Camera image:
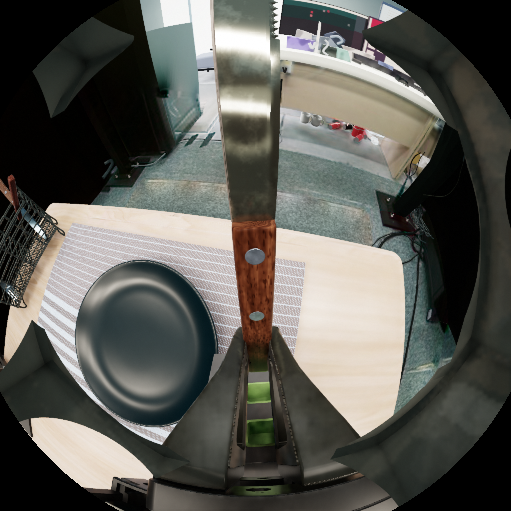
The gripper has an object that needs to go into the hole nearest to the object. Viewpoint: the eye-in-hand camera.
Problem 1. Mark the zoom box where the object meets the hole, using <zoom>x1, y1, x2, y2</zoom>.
<zoom>200, 330, 330, 460</zoom>
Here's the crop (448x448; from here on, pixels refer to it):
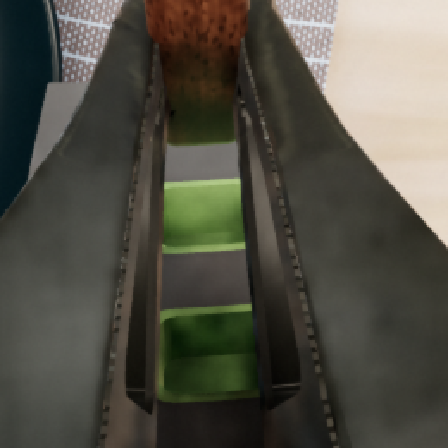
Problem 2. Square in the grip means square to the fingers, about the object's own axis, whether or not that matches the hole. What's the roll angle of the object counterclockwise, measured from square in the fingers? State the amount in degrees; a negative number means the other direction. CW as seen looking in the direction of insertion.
1
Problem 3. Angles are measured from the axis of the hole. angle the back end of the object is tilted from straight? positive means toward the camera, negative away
+27°
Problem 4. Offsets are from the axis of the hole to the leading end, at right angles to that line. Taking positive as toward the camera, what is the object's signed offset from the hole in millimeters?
-1.8 mm
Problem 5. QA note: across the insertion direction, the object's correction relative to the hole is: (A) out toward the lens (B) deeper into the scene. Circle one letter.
A
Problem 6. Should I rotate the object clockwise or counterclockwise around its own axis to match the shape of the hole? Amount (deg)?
counterclockwise, 1°
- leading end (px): (200, 122)
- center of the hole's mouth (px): (205, 214)
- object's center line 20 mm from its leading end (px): (199, 79)
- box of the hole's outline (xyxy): [154, 182, 261, 247]
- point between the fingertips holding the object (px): (198, 14)
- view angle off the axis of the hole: 40°
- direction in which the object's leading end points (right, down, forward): [0.02, 0.80, 0.60]
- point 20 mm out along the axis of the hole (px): (202, 148)
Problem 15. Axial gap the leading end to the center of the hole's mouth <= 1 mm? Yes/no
no
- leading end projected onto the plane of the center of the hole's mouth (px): (204, 208)
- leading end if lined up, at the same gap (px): (201, 129)
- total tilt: 27°
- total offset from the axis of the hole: 1.8 mm
